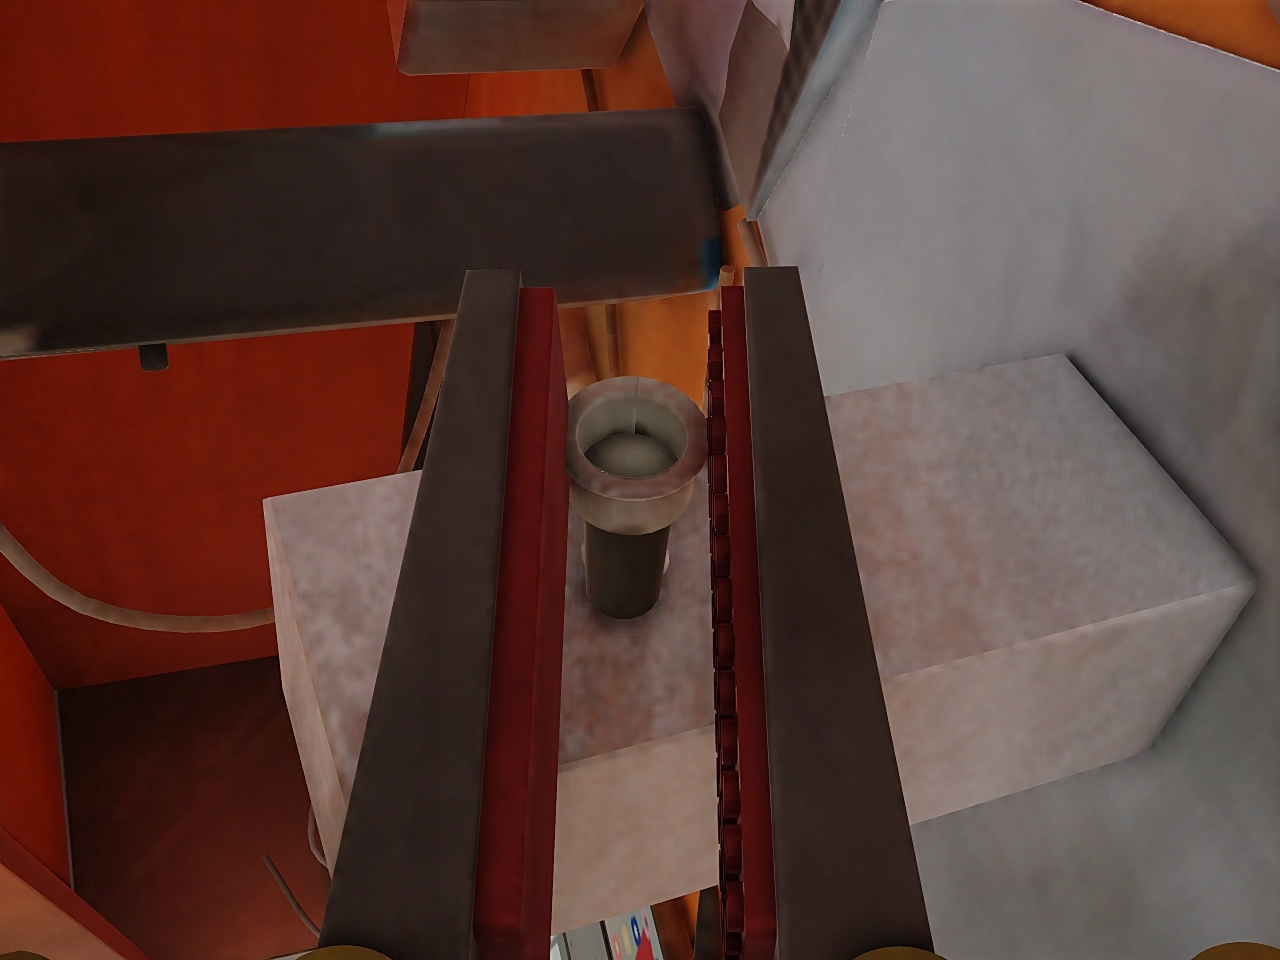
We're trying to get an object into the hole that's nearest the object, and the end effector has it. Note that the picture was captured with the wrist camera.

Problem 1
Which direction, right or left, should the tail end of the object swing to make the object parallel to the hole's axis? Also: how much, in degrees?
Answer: 4° right

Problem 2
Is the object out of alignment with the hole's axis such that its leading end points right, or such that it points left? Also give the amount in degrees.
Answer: 4° right

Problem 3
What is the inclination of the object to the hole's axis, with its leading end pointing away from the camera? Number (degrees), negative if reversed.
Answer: 7

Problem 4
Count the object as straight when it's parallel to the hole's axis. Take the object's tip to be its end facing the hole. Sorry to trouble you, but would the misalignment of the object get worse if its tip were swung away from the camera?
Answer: Yes

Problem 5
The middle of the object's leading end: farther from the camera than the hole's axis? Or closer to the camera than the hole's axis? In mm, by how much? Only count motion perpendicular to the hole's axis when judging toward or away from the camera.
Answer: 6.8 mm closer

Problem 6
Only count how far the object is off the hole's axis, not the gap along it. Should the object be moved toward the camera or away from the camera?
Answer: away from the camera
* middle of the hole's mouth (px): [625, 554]
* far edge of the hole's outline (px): [631, 522]
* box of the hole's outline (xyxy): [581, 521, 668, 588]
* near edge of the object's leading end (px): [617, 622]
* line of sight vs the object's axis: 33°
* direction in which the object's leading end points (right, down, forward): [-0.04, 0.61, 0.79]
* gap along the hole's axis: 1.6 mm
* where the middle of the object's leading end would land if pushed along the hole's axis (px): [621, 599]
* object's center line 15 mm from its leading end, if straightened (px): [639, 497]
